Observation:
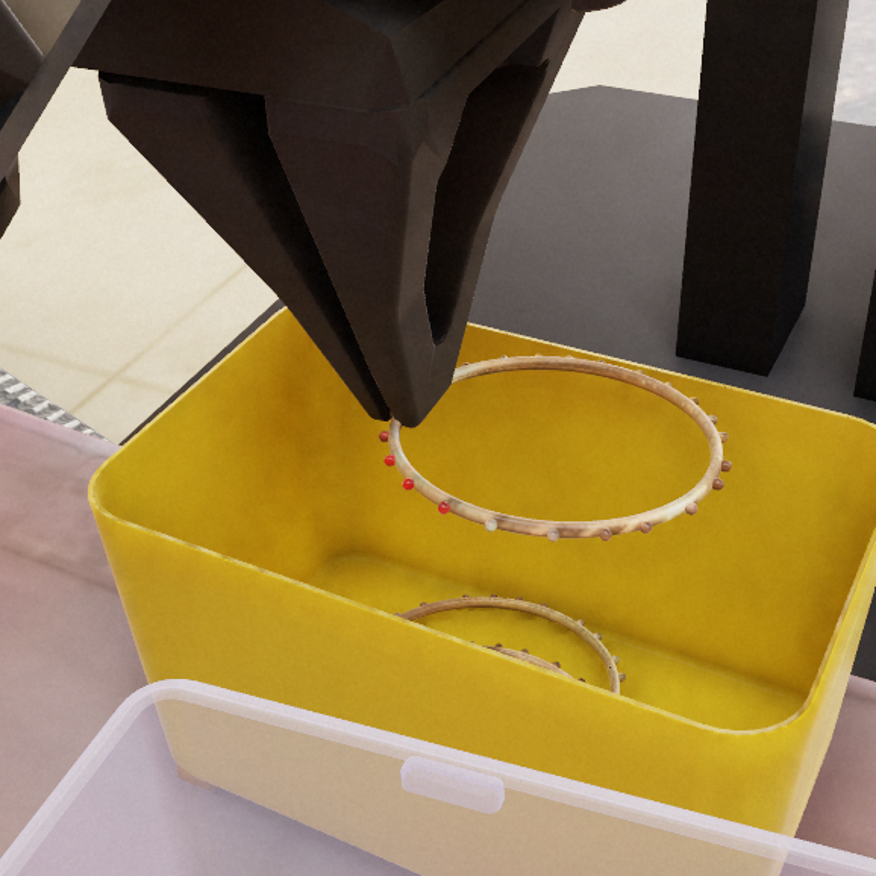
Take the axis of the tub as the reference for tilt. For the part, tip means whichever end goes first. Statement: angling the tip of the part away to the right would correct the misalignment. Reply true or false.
true
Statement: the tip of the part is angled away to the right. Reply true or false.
false
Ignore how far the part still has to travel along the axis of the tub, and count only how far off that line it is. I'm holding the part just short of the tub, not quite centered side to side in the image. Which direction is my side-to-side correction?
Leftward.
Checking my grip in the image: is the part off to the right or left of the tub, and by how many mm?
Right, 10 mm
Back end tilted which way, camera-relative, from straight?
Away from the camera.
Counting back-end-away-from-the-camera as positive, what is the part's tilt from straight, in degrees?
5 degrees
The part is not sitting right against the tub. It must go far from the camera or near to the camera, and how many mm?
Far from the camera, by 4 mm.
